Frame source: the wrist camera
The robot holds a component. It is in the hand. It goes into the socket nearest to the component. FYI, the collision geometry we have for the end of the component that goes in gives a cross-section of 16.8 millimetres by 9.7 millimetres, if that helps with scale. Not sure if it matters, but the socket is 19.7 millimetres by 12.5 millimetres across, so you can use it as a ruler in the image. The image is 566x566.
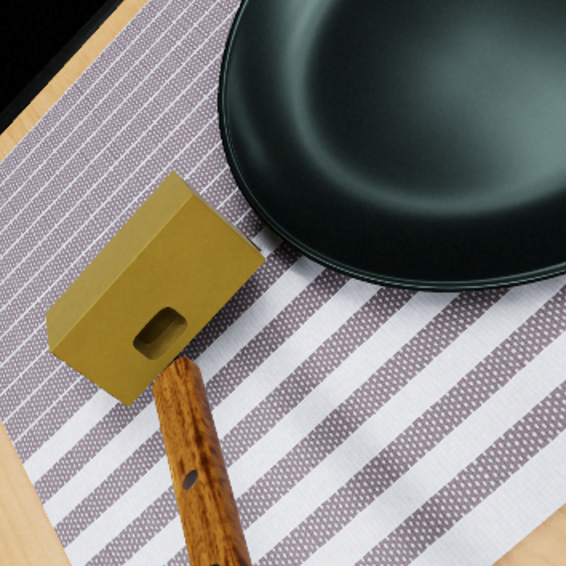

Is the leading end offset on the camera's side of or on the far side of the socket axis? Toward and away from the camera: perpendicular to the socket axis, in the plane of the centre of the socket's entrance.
far side
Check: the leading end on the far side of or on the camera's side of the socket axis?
far side
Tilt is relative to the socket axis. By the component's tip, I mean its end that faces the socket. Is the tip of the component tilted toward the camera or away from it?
toward
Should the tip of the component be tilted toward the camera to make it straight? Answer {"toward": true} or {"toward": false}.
{"toward": false}
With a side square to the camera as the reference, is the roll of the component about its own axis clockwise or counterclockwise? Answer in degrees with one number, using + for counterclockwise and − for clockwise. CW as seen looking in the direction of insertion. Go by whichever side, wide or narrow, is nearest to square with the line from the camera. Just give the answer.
35
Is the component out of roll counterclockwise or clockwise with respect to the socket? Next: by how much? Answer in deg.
1° counterclockwise
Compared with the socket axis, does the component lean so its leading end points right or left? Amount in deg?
5° right
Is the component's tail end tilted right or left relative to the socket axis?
left
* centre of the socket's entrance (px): (160, 333)
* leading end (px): (174, 373)
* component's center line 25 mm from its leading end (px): (186, 418)
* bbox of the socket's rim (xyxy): [133, 307, 187, 359]
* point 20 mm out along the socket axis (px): (170, 358)
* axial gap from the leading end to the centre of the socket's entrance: 18.6 mm
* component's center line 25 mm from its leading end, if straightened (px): (189, 410)
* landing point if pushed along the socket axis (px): (164, 350)
